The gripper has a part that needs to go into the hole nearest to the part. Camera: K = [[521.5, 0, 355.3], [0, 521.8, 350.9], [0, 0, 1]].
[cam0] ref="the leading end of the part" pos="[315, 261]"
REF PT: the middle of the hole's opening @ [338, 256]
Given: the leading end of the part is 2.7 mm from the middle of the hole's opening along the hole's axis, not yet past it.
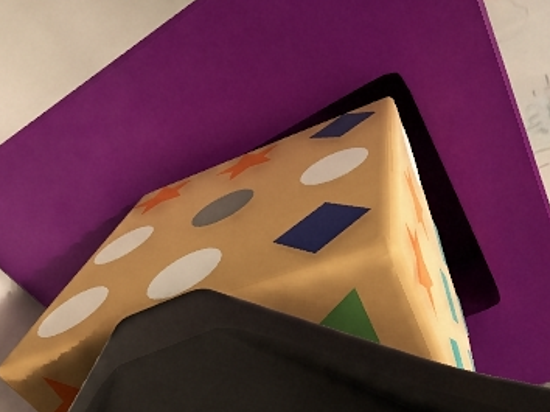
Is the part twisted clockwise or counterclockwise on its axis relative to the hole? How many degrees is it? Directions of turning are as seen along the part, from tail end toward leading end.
Clockwise, 7°
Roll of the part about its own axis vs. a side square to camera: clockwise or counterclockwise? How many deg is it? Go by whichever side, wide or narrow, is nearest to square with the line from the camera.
Counterclockwise, 33°
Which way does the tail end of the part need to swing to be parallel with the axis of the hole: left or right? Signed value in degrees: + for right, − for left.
-1
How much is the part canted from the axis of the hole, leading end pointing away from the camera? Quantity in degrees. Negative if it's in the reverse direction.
2
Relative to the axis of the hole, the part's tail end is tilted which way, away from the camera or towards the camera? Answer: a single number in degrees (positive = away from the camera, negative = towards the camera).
-2
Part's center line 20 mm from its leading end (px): [306, 312]
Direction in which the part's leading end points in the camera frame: [0.03, -0.65, 0.76]
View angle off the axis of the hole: 32°
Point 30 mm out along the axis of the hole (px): [325, 338]
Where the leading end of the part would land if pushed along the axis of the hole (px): [317, 255]
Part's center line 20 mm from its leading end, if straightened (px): [304, 314]
